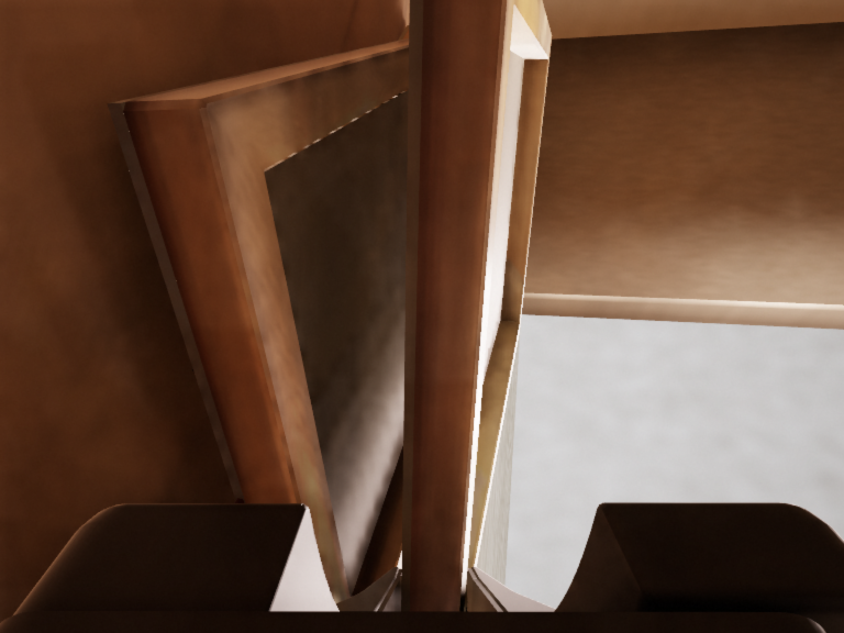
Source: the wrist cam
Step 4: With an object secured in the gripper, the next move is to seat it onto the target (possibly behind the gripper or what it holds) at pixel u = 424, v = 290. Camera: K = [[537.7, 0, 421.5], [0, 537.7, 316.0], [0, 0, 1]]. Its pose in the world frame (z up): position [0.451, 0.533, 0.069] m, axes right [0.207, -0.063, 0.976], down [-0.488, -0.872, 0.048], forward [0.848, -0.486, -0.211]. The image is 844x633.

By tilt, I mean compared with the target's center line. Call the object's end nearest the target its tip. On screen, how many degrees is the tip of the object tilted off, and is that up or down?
4°, up
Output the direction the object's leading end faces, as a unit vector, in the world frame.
[0.03, 0.06, -1.00]
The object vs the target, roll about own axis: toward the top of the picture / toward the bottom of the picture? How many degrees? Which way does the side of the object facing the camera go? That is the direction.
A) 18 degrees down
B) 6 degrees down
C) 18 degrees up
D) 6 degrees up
D
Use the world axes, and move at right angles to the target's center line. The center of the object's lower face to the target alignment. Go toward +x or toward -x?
-x
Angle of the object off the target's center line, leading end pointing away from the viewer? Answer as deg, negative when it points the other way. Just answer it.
0
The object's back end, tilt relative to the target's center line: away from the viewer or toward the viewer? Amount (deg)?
0 degrees
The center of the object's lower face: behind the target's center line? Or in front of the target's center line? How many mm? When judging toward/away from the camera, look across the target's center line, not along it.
Behind, 11 mm
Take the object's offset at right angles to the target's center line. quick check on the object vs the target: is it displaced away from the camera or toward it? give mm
away from the camera, 11 mm
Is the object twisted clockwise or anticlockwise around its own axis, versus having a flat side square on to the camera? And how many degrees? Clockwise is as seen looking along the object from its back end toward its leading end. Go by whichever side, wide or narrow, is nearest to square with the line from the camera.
Anticlockwise, 19 degrees
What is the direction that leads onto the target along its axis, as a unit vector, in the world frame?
[0.00, 0.00, -1.00]
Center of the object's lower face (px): (481, 271)
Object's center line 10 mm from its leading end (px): (507, 274)
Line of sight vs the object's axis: 84 degrees
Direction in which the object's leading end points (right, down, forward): [-0.97, -0.12, 0.21]
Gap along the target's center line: 19 mm
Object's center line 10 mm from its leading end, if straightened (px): (507, 272)
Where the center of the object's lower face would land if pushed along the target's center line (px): (431, 269)
